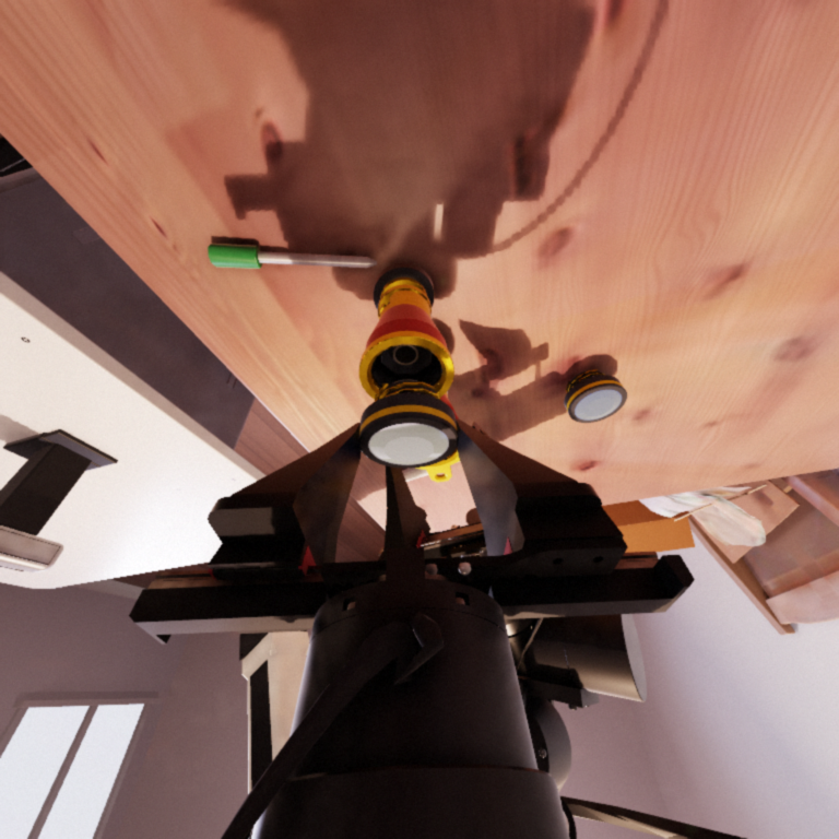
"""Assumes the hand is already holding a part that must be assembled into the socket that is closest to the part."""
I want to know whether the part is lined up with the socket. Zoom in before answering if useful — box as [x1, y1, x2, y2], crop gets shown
[320, 310, 480, 470]
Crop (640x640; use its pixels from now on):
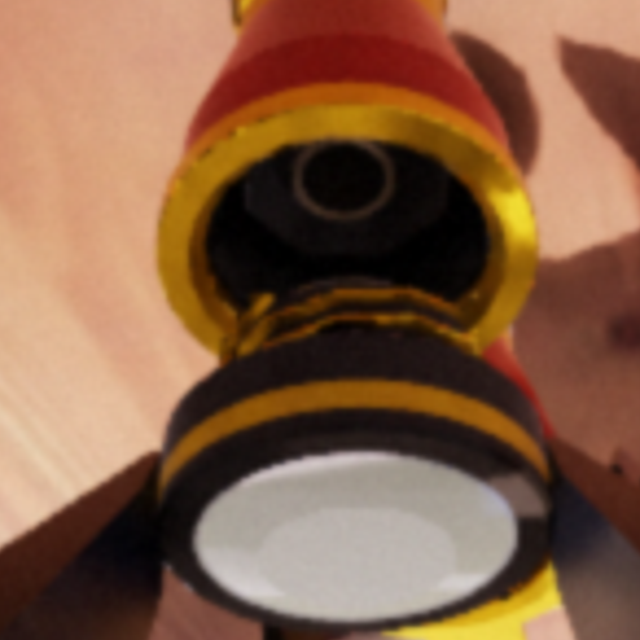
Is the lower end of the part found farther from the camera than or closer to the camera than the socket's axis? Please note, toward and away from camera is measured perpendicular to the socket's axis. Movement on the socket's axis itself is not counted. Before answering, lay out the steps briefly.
Leading end at (351, 340), socket at (348, 266)
Gap along the axis ≈ 3.2 mm
Pushed straight in, it lands at (351, 325)
Its miss has a component of 58.5 px farther from the camera
Scale that way ≈ 5.11 px/mm
Offset = 58.5 / 5.11 = 11.4 mm
=> farther
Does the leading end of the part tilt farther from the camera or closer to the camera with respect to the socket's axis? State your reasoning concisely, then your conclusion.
Leading end at (351, 340)
30 mm back along its center line: (356, 512)
If it were straight, that would be at (356, 500)
The difference has a component of 13.2 px farther from the camera
At about 4.67 px/mm, that's 13.2 / 4.67 = 2.8 mm
Its tail end leans asin(2.8 / 30) = 5° that way, so its leading end points closer to the camera
=> closer
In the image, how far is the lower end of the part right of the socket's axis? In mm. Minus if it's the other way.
0.1
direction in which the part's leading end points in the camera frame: [-0.04, -0.81, 0.58]
